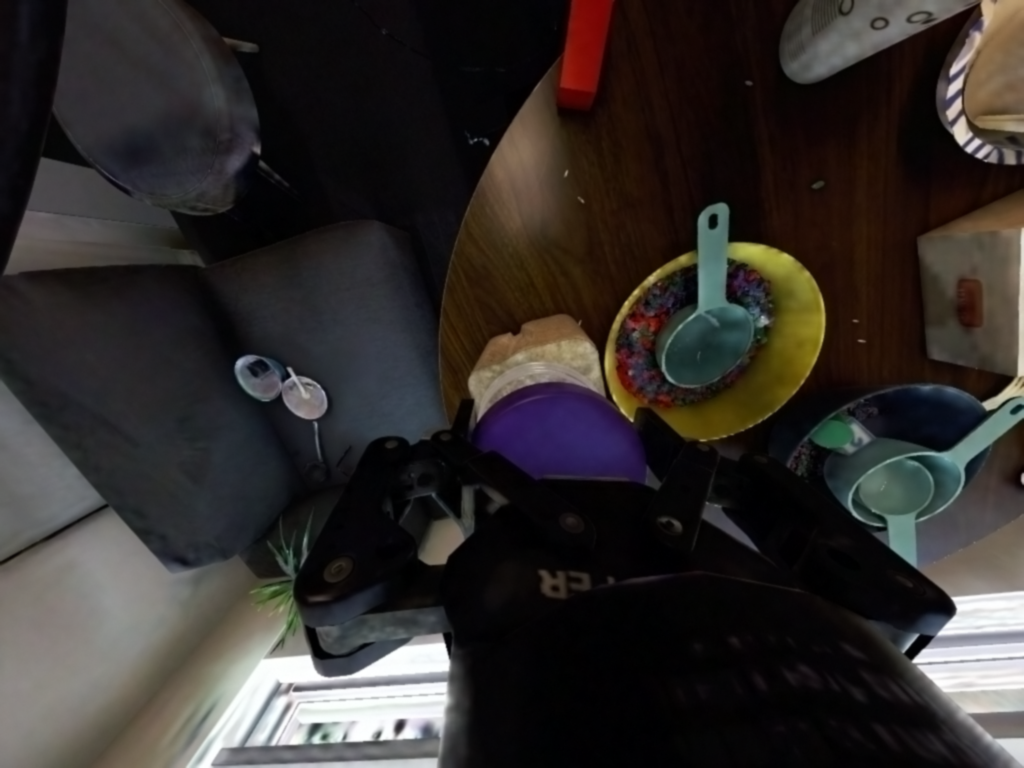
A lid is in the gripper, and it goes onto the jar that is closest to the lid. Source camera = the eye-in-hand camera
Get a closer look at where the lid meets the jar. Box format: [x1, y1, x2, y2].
[430, 330, 680, 580]
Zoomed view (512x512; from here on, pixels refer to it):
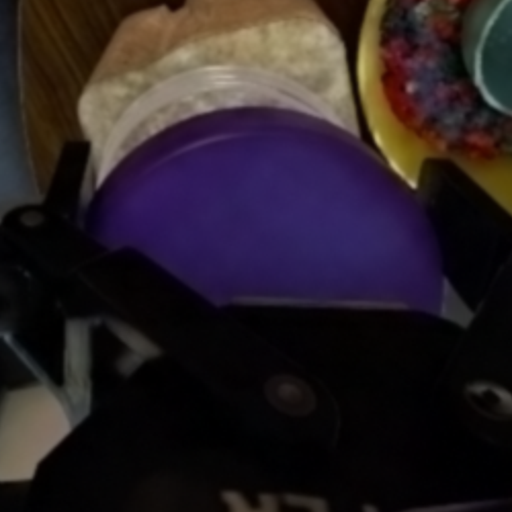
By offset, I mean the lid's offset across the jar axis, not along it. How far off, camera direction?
1.3 mm too close to the camera.
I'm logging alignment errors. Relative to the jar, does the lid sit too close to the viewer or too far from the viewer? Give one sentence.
It sits too close to the viewer.
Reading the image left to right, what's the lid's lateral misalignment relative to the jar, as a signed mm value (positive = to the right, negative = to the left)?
+3.8 mm
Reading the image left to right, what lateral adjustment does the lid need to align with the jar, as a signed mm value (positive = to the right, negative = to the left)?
-3.8 mm
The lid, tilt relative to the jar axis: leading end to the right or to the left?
Left
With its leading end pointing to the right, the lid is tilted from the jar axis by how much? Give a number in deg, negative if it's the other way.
-5
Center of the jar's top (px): (229, 213)
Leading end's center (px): (248, 277)
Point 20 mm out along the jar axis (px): (232, 248)
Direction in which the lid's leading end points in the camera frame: [-0.02, -0.28, 0.96]
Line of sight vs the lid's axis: 33 degrees
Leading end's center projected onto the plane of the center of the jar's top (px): (240, 209)
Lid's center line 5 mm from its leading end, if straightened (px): (249, 289)
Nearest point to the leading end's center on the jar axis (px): (234, 282)
